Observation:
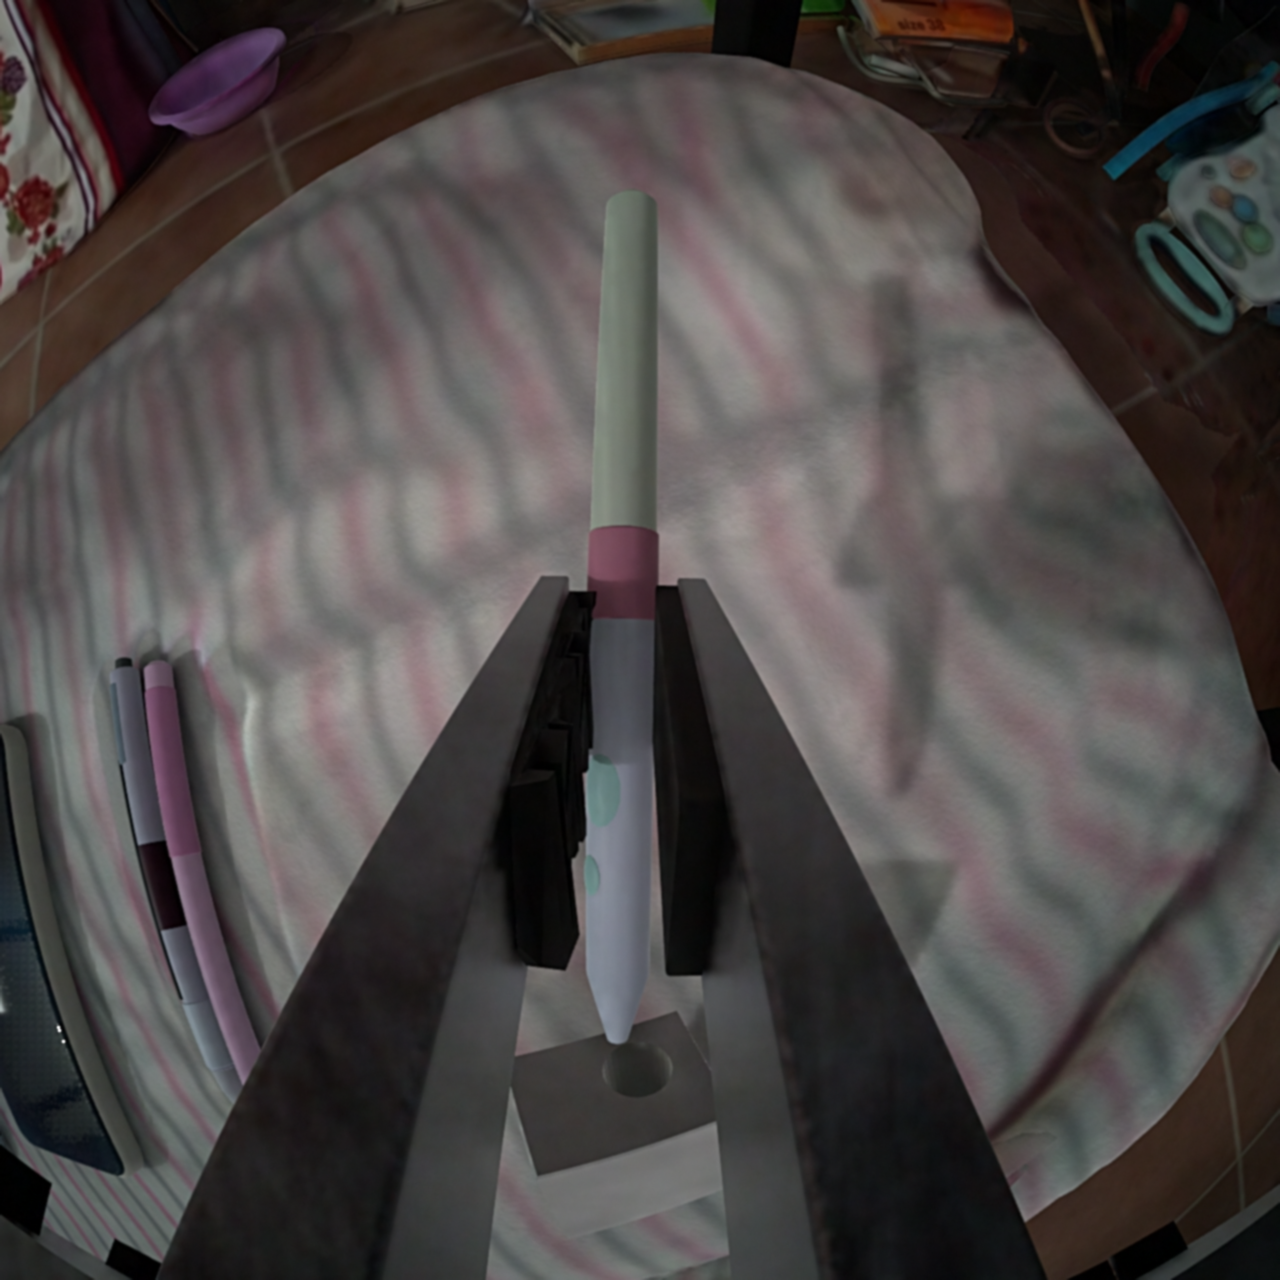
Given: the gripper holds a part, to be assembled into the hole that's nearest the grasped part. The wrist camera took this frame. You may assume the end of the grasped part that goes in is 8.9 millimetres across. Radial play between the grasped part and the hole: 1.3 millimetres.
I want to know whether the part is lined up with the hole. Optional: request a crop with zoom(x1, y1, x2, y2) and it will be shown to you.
zoom(440, 860, 740, 1160)
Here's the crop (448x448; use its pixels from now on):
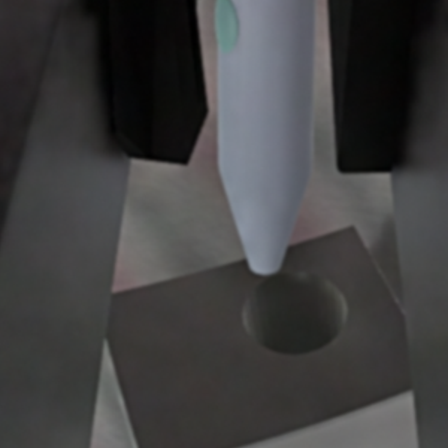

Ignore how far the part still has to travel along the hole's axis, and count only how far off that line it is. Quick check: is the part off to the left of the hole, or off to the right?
It's off to the left.

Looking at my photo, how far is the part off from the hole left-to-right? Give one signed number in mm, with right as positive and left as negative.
-2.4 mm

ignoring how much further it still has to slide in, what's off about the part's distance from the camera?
it's too close

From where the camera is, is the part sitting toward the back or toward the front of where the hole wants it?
front

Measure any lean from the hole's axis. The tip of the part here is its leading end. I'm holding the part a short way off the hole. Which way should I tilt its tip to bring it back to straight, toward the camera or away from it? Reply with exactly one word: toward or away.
away

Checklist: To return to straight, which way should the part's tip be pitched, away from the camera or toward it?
The tip should be pitched 21° away from the camera.

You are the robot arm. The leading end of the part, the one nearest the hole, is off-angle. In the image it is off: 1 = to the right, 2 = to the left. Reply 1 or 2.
2
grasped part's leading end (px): [265, 266]
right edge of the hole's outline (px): [346, 305]
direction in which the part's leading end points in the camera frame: [-0.02, 1.00, -0.04]
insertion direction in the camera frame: [0.06, 0.94, 0.34]
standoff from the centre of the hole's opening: 13.2 mm
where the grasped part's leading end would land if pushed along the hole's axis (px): [274, 328]
